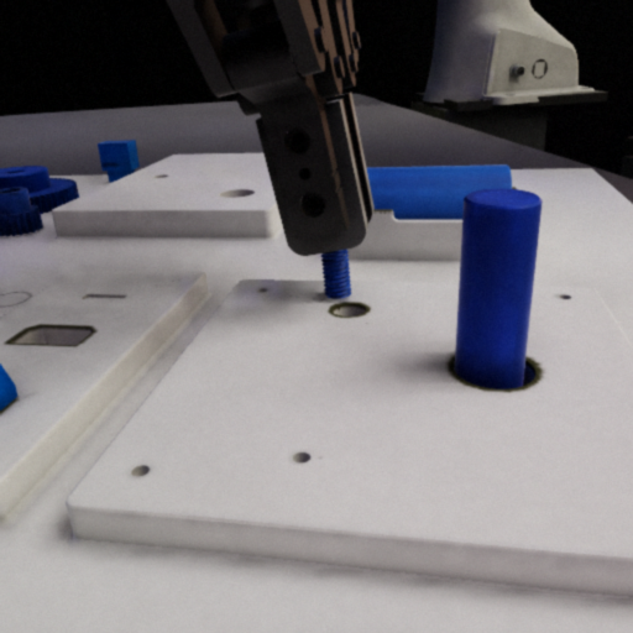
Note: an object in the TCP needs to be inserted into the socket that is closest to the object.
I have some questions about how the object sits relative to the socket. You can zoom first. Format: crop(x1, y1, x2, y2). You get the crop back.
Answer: crop(280, 230, 410, 360)
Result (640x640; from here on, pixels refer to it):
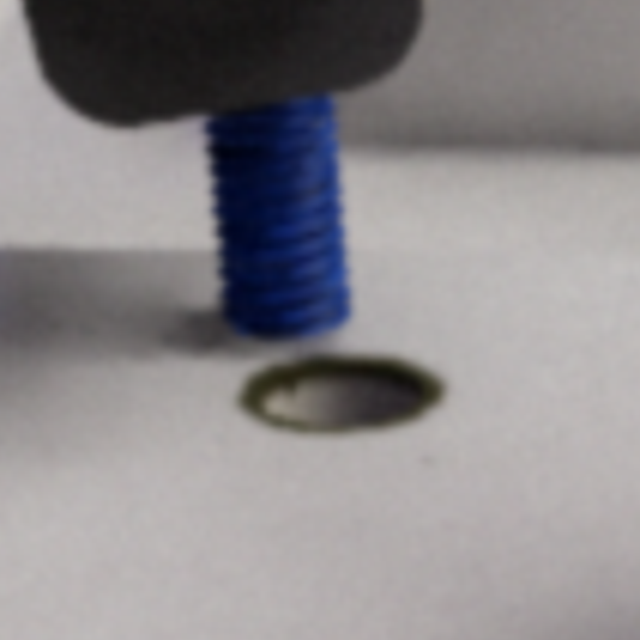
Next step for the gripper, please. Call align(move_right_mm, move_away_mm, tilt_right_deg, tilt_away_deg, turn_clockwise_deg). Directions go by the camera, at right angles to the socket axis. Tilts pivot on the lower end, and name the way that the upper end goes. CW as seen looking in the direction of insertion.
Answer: align(3.1, -9.8, 4, 0, 0)
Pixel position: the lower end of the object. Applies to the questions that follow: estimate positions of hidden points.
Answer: (287, 319)
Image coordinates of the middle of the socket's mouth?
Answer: (340, 392)
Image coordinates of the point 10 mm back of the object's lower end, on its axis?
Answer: (271, 165)
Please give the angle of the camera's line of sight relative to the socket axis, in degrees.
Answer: 67
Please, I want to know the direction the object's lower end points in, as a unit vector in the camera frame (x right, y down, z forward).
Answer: [0.11, 0.91, 0.41]
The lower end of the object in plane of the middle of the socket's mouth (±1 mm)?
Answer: Yes
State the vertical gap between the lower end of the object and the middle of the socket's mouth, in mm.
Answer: 0.8
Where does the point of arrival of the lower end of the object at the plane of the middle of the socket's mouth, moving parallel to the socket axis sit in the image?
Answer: (287, 330)
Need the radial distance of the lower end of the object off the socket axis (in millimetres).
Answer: 10.3
